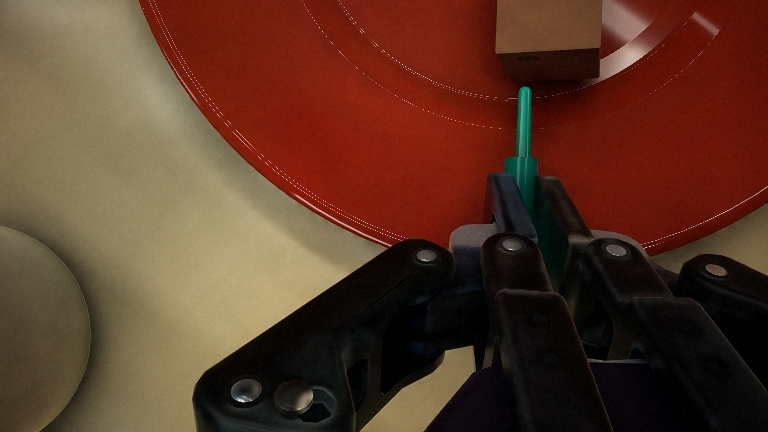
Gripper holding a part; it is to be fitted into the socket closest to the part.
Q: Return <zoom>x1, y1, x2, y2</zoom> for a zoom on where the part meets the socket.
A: <zoom>440, 30, 610, 200</zoom>
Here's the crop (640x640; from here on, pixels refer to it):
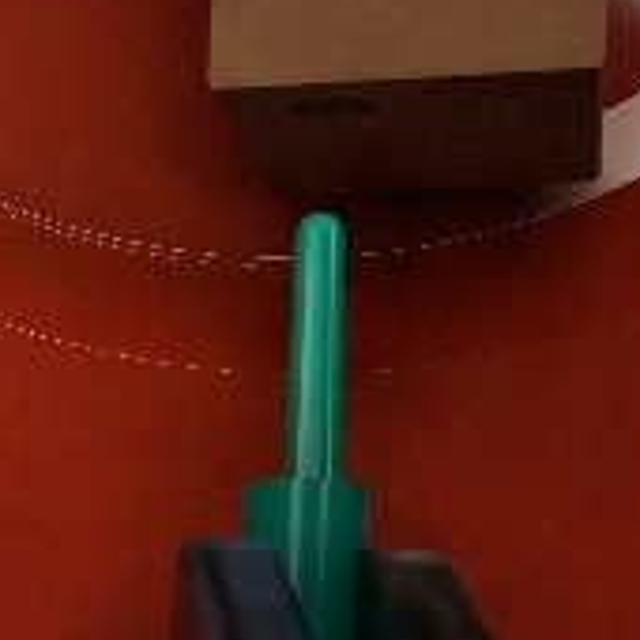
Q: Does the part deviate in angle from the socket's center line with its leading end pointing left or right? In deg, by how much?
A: 0.6 degrees left
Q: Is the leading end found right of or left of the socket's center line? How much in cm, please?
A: 0.05 cm left
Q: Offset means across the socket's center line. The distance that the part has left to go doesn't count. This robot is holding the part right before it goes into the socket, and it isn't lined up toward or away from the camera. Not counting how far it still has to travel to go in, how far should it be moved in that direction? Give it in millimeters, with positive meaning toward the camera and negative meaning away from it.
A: -2.3 mm
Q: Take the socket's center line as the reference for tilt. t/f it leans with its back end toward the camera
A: true
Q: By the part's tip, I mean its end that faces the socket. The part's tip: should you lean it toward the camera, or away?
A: toward
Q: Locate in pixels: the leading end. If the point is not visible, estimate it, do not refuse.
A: (320, 215)
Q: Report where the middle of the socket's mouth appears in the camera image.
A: (331, 107)
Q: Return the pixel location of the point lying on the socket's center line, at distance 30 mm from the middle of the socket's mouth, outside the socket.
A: (316, 484)
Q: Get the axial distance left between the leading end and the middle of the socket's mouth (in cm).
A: 0.92
